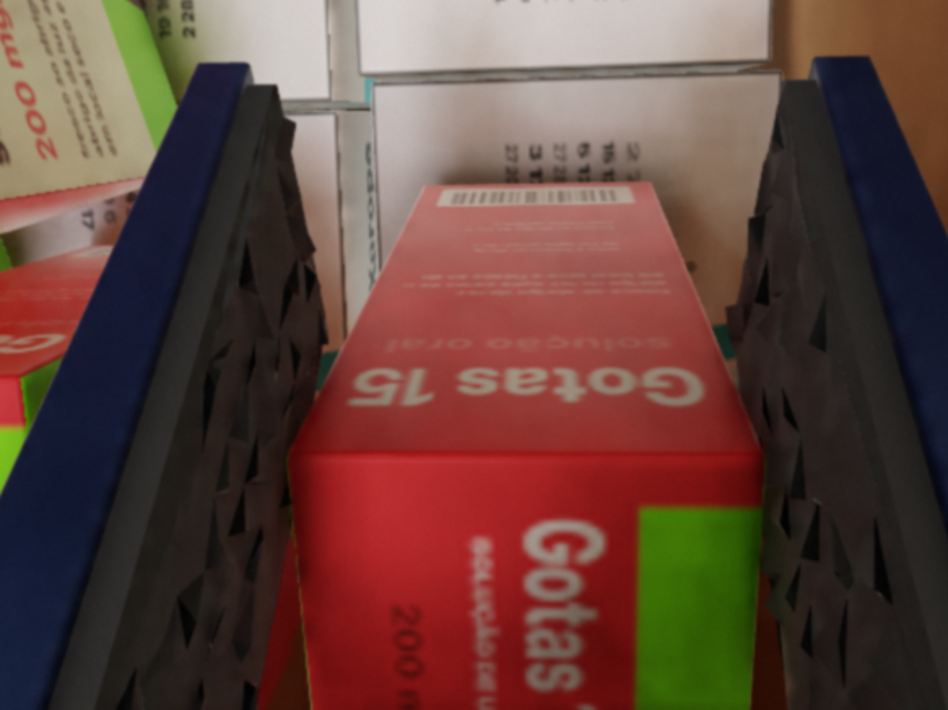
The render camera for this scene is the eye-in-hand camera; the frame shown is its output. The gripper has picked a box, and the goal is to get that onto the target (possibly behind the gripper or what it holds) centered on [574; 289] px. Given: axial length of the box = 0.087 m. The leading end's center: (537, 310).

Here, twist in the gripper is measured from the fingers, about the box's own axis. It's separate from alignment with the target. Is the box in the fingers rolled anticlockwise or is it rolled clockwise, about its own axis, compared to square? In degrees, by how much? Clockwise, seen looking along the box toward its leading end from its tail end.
anticlockwise, 1°

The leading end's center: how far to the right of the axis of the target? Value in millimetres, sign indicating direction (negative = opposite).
-5.6

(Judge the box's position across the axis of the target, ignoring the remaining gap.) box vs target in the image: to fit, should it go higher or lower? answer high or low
high

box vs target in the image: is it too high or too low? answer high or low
low

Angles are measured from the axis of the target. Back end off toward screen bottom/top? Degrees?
Toward screen bottom, 9°
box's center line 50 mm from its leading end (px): (533, 462)
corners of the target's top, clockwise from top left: (368, 80), (784, 67), (772, 489), (385, 488)
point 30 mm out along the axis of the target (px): (580, 326)
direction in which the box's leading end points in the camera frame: [0.08, -0.33, 0.94]
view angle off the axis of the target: 9°

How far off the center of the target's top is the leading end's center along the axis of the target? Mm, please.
Unclear from nearly end-on: probably 0 to 15 mm. A look from the side would settle it.
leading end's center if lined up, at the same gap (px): (575, 294)
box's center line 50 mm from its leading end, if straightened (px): (533, 395)
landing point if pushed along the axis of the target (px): (538, 304)
